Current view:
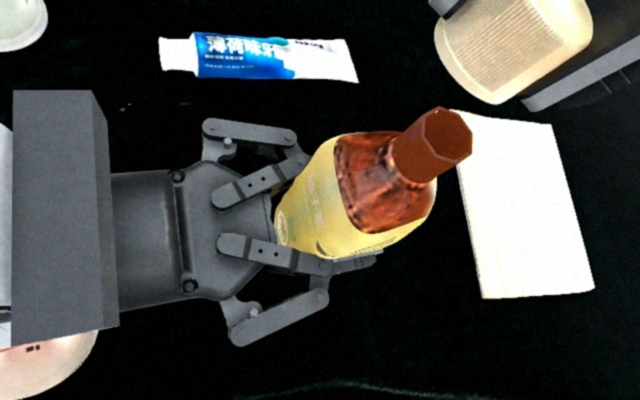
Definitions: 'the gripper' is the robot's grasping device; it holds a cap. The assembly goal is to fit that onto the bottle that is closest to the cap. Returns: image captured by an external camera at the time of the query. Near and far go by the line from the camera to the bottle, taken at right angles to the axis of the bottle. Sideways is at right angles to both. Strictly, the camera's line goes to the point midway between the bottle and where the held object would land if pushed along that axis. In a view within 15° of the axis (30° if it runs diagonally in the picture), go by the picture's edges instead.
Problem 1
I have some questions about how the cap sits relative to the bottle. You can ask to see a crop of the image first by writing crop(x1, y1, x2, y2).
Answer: crop(280, 0, 550, 270)
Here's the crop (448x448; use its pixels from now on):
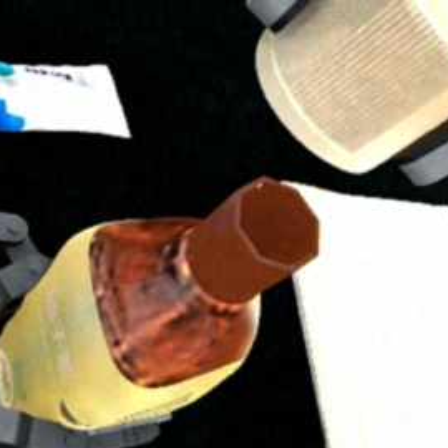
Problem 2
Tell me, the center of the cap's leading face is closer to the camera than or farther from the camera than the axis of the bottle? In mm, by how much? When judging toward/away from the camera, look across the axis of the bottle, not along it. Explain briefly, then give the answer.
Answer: Leading end at (318, 99), bottle at (278, 223)
Gap along the axis ≈ 31.1 mm
Pushed straight on, it lands at (222, 187)
Its miss has a component of 19.8 px closer to the camera
Scale that way ≈ 3.24 px/mm
Offset = 19.8 / 3.24 = 6.1 mm
Answer: Closer, 6.1 mm
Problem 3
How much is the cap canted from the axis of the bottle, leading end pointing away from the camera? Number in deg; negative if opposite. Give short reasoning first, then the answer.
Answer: Leading end at (318, 99)
20 mm back along its center line: (424, 16)
If it were straight, that would be at (411, 13)
The difference has a component of 9.7 px farther from the camera
At about 3.75 px/mm, that's 9.7 / 3.75 = 2.6 mm
Its back end leans asin(2.6 / 20) = 7° that way, so its leading end points closer to the camera
Answer: -7
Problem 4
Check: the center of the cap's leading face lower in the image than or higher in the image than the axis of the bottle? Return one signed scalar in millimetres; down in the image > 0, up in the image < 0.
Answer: -14.6
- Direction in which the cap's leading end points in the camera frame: [-0.45, 0.30, 0.84]
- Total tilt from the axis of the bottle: 9°
